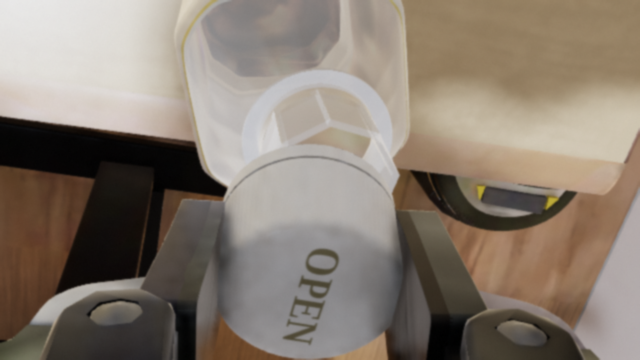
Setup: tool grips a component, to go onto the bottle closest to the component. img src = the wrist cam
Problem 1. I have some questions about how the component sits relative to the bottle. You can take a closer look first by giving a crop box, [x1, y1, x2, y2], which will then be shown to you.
[150, 60, 450, 360]
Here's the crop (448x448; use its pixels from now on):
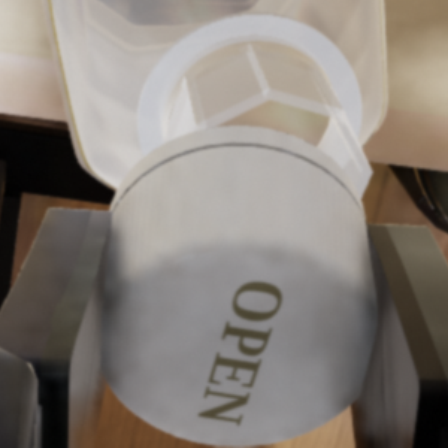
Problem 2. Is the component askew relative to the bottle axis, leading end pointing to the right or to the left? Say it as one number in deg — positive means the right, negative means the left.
8
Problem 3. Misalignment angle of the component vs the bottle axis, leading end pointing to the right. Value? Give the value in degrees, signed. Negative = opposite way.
8
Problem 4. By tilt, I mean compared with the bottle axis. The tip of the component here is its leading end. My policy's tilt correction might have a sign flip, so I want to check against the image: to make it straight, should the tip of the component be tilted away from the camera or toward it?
The tip should be tilted away from the camera.
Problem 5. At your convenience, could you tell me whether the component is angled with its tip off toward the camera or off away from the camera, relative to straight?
Toward
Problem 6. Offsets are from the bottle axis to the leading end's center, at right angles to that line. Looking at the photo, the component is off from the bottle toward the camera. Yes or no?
No
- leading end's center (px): [236, 235]
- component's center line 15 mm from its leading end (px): [237, 317]
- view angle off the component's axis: 36°
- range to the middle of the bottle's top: 12.3 cm
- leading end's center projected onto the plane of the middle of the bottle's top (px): [228, 204]
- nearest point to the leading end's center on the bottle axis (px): [282, 212]
